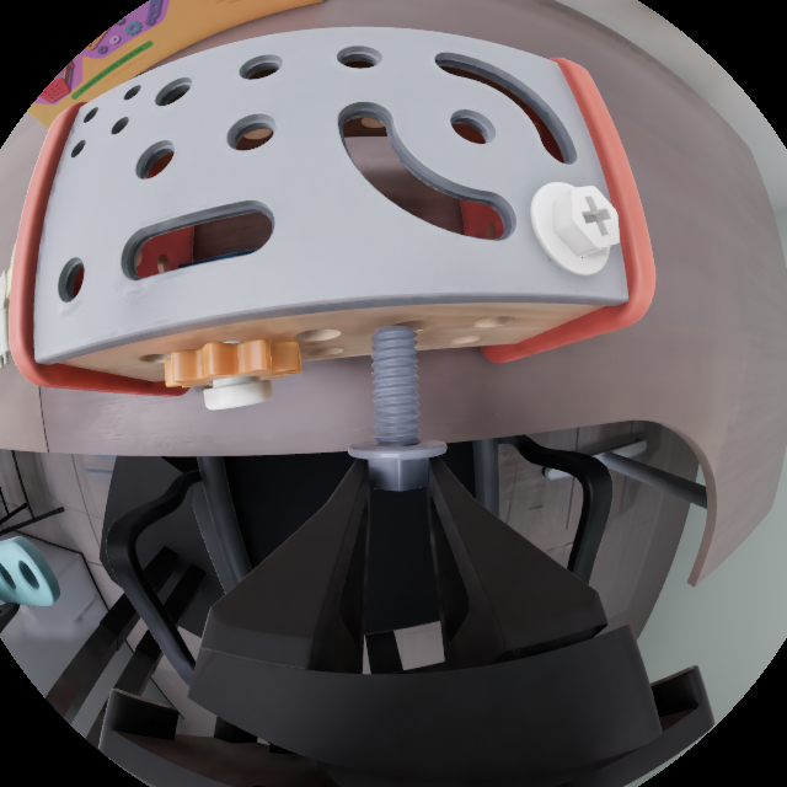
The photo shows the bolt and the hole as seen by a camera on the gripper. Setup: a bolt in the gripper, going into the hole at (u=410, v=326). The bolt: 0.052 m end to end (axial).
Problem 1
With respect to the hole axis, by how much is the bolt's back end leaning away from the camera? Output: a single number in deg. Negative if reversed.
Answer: -0.5
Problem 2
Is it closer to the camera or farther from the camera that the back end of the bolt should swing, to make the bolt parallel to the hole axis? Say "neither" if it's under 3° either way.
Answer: neither
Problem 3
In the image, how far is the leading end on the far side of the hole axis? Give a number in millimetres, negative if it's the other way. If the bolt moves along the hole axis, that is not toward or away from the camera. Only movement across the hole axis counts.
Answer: -11.2
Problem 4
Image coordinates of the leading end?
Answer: (395, 330)
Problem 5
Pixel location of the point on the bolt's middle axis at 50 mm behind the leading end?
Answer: (399, 477)
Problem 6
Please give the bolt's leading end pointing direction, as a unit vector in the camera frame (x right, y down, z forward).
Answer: [-0.03, -1.00, 0.05]
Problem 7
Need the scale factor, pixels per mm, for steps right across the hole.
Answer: 2.6
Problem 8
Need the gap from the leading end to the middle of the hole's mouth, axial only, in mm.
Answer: 3.3 mm
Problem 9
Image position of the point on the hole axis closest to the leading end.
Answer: (411, 335)
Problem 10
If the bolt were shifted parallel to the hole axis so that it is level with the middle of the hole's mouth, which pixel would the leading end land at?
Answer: (394, 320)
